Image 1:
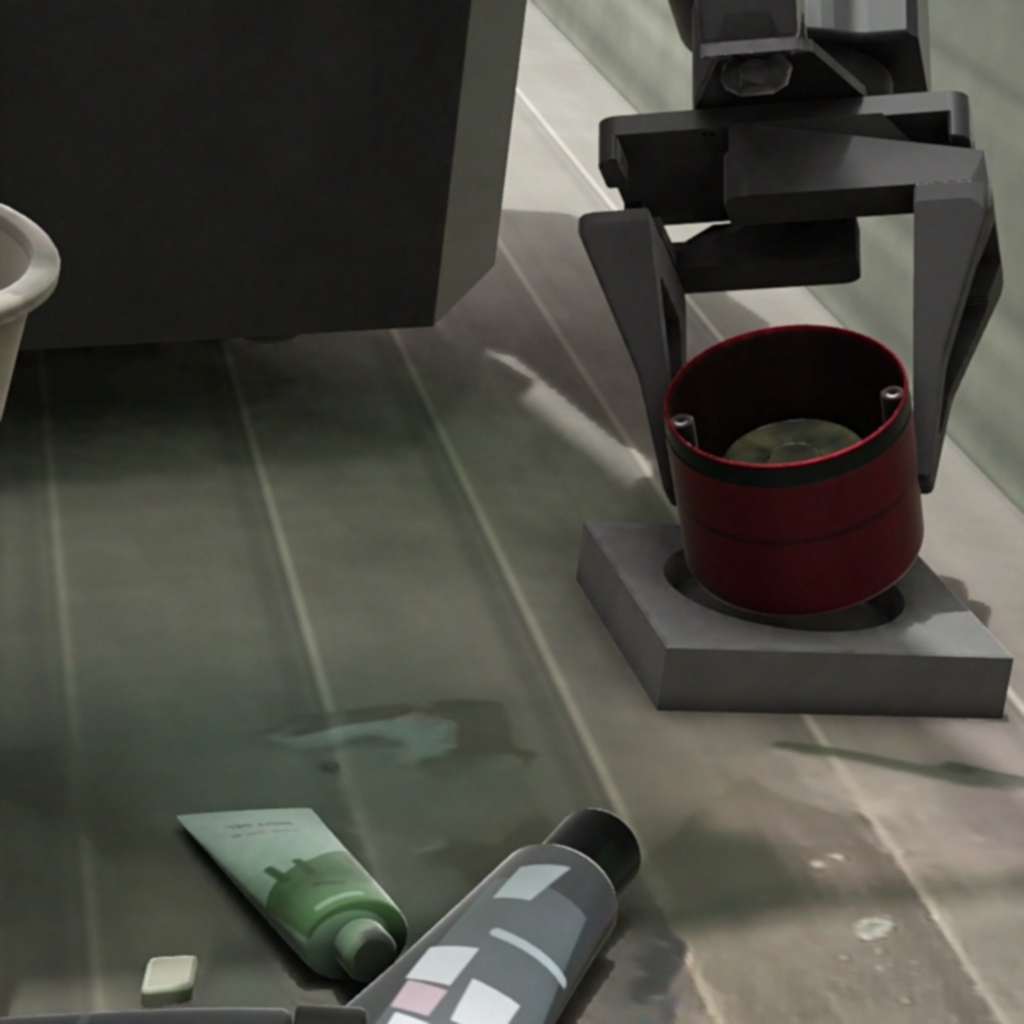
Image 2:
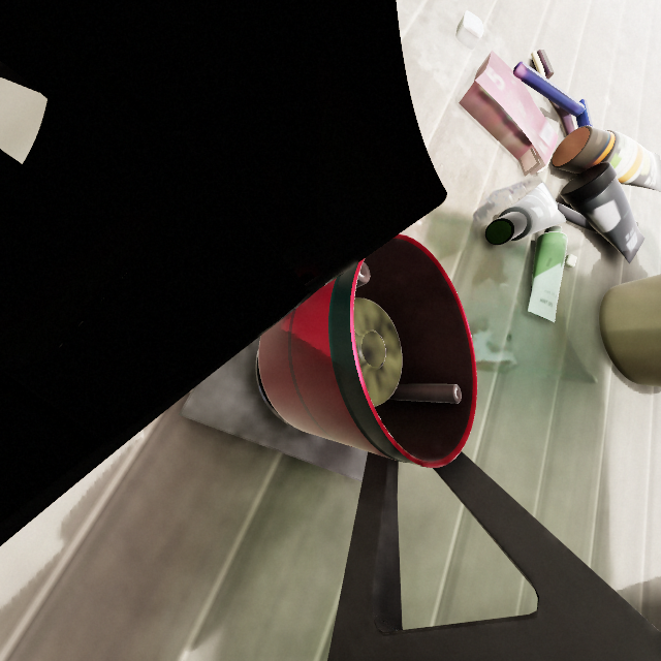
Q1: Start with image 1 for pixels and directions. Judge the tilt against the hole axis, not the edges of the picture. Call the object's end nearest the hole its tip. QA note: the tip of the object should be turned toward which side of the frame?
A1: Left

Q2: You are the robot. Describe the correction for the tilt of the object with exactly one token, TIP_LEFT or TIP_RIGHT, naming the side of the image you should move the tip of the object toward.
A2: TIP_LEFT

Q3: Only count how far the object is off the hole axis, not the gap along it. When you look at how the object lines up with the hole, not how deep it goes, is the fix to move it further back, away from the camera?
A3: Yes

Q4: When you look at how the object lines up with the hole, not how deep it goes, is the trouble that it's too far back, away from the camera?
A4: No

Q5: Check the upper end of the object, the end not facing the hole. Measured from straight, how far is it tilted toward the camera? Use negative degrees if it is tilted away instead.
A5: 20°

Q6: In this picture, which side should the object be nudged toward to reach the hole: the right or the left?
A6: It should be nudged toward the left.
